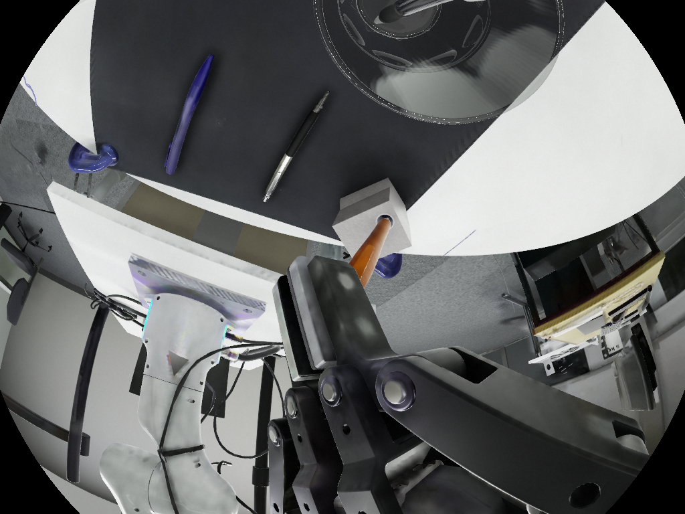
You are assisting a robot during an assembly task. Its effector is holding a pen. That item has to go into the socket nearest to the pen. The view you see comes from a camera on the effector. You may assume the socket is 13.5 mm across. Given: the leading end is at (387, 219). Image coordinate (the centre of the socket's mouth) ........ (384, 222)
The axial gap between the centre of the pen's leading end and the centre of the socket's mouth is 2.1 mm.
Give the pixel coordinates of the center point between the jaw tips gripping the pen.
(307, 274)
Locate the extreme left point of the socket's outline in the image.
(376, 221)
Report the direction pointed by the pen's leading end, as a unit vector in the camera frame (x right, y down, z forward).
[0.30, -0.38, 0.88]
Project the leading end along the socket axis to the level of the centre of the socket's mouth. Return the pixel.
(387, 218)
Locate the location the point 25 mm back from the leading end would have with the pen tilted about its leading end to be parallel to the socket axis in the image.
(386, 233)
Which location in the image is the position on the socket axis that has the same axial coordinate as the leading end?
(384, 223)
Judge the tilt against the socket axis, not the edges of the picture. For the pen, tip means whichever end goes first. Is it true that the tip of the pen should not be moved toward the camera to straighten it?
No
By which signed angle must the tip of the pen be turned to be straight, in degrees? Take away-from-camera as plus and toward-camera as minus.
-10°
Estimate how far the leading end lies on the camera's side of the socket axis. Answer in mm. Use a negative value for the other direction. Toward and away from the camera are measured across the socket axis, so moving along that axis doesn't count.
3.7
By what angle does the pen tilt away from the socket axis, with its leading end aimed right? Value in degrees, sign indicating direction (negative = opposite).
7
